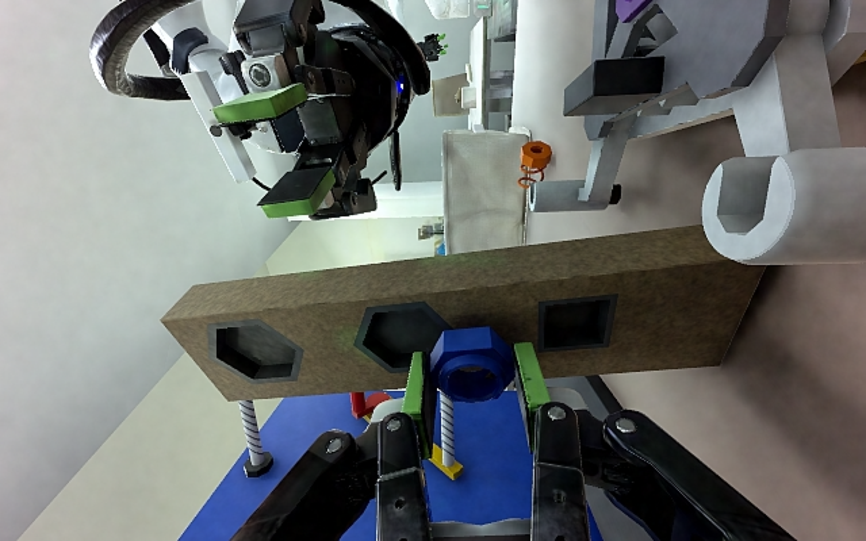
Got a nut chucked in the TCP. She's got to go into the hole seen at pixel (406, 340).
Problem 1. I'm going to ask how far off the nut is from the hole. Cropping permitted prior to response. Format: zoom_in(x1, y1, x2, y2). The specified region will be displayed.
zoom_in(210, 110, 630, 530)
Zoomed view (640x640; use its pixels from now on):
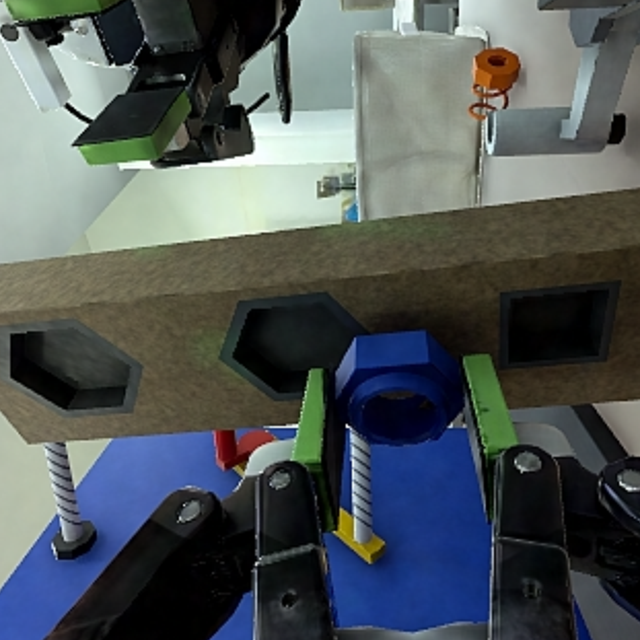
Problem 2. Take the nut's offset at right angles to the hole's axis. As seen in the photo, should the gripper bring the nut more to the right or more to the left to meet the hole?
It should bring it more to the left.
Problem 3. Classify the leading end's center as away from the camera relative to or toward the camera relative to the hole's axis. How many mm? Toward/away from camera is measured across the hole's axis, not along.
3.8 mm toward
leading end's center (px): (396, 373)
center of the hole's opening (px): (298, 351)
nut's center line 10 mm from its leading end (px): (398, 400)
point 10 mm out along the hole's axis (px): (295, 375)
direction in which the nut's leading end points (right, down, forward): [0.04, -0.57, 0.82]
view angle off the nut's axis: 49°
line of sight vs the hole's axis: 47°
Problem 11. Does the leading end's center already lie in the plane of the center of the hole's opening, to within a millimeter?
no
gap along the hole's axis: 10.8 mm
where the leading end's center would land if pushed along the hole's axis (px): (394, 346)
